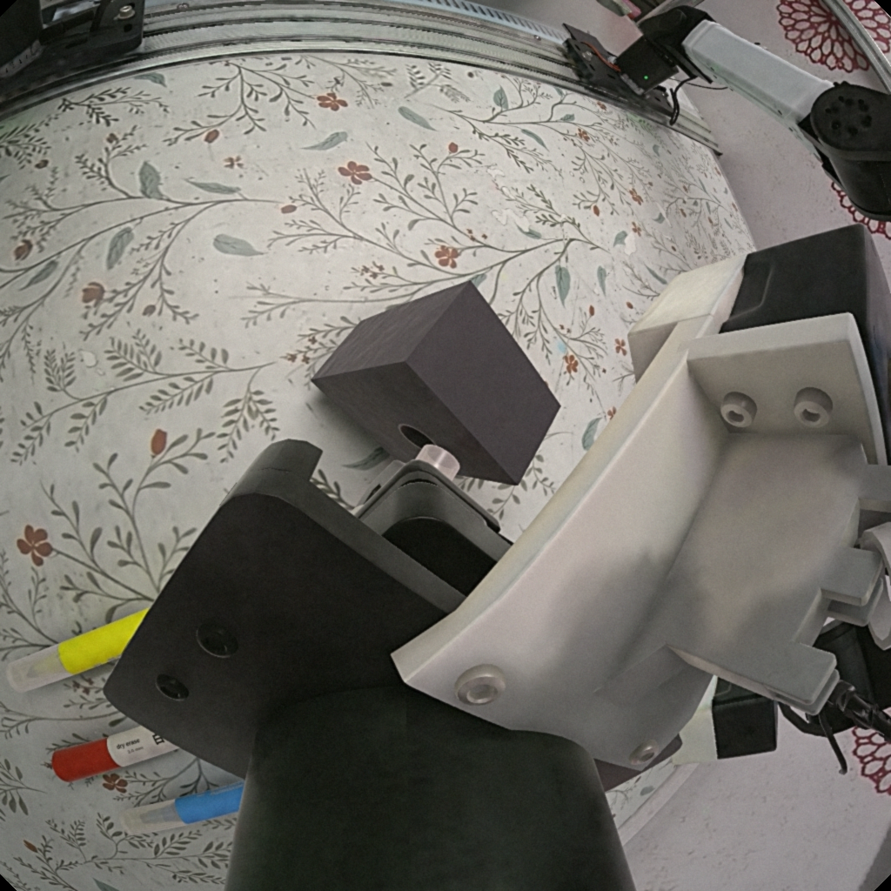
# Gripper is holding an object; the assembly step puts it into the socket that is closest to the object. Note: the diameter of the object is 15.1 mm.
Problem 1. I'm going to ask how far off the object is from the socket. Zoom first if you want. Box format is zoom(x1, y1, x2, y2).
zoom(380, 370, 530, 520)
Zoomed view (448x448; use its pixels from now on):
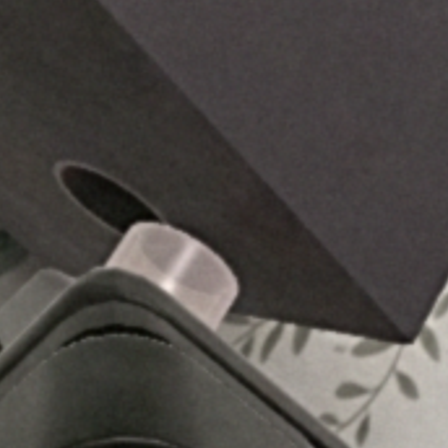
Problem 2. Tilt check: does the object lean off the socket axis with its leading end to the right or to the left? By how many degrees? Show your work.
Leading end at [183, 262]
10 mm back along its center line: [141, 327]
If it were straight, that would be at [139, 328]
The difference has a component of 0.3 px to the right
At about 8.44 px/mm, that's 0.3 / 8.44 = 0.0 mm
Its tail end leans asin(0.0 / 10) = 0° that way
Answer: 0°
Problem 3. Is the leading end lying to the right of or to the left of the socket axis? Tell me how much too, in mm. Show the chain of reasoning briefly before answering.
Leading end at [183, 262], socket at [114, 206]
Gap along the axis ≈ 3.0 mm
Pushed straight in, it lands at [196, 242]
Its miss has a component of 88.0 px to the right
Scale that way ≈ 8.06 px/mm
Offset = 88.0 / 8.06 = 10.9 mm
Answer: Right, 10.9 mm
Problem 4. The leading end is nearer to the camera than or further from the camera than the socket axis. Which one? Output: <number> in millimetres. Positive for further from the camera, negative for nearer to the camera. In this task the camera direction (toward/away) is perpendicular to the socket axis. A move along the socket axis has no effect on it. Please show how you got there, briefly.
Leading end at [183, 262], socket at [114, 206]
Gap along the axis ≈ 3.0 mm
Pushed straight in, it lands at [196, 242]
Its miss has a component of 15.6 px nearer to the camera
Scale that way ≈ 2.54 px/mm
Offset = 15.6 / 2.54 = 6.1 mm
Answer: -6.1
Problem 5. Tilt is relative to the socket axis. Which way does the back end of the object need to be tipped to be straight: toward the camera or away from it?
The back end needs to be tipped away from the camera.
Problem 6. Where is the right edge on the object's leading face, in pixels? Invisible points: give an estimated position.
[235, 296]
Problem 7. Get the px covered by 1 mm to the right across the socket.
7.9
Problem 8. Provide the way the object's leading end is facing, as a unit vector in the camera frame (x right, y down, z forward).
[0.49, -0.76, 0.43]
